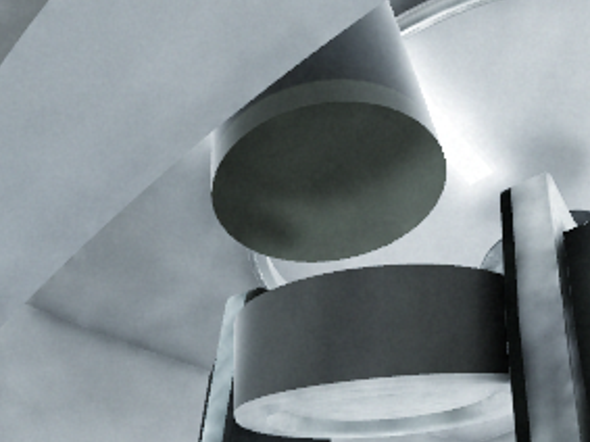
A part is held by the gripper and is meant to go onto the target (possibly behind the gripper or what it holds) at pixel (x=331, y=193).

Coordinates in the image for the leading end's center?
(384, 324)
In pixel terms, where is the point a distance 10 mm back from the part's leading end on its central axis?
(390, 395)
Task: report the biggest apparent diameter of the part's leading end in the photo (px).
297 px
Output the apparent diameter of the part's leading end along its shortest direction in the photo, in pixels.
95 px
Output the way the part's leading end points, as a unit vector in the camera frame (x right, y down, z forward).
[-0.08, -0.90, 0.43]
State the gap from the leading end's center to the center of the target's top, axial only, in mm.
28 mm
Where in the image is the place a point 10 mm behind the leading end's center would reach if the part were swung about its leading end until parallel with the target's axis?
(398, 391)
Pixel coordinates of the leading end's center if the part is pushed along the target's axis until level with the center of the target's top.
(351, 174)
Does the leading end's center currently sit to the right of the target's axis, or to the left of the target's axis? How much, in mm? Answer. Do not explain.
right, 4 mm
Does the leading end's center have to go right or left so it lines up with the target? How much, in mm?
left, 4 mm
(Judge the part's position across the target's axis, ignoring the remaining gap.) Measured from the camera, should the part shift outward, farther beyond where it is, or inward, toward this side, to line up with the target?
Outward
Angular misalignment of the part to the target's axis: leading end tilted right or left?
right
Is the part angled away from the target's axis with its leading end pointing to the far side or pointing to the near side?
near side
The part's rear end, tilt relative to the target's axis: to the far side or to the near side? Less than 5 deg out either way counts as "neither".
far side
